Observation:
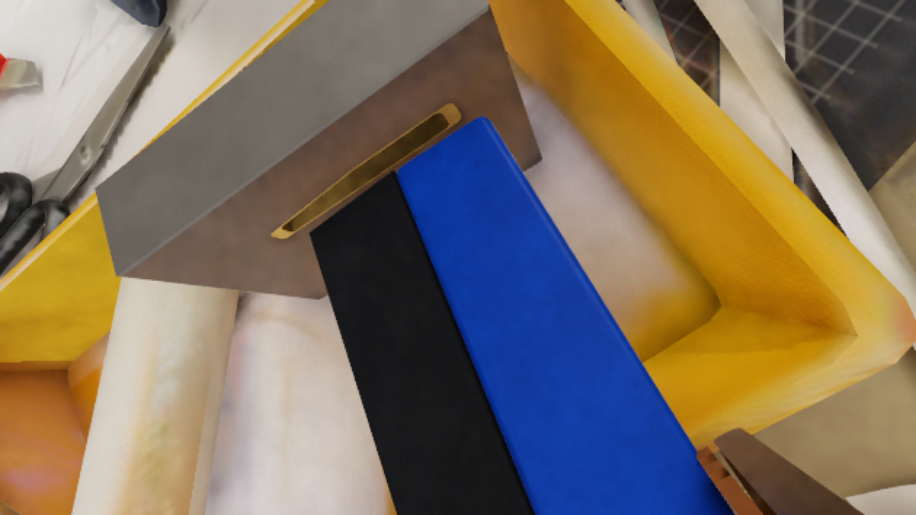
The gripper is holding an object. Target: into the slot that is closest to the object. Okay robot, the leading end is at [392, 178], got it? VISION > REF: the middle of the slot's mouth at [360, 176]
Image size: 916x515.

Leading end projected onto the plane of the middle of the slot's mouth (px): [376, 145]
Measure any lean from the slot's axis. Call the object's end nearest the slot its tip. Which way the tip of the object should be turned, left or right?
It should be turned to the left.
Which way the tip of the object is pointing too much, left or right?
It points too much to the right.
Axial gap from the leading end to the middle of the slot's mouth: 9 mm
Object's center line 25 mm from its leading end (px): [432, 273]
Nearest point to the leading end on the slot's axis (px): [374, 207]
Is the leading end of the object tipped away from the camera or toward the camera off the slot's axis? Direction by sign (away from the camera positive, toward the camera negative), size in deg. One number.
9
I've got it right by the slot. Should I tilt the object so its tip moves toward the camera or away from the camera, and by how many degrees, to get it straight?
Tip toward the camera, 9°
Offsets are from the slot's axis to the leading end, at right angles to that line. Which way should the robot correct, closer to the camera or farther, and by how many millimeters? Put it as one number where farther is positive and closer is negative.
+9 mm
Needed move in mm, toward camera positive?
-9 mm
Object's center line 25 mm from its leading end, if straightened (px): [441, 276]
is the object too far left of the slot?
no
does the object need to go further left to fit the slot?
yes
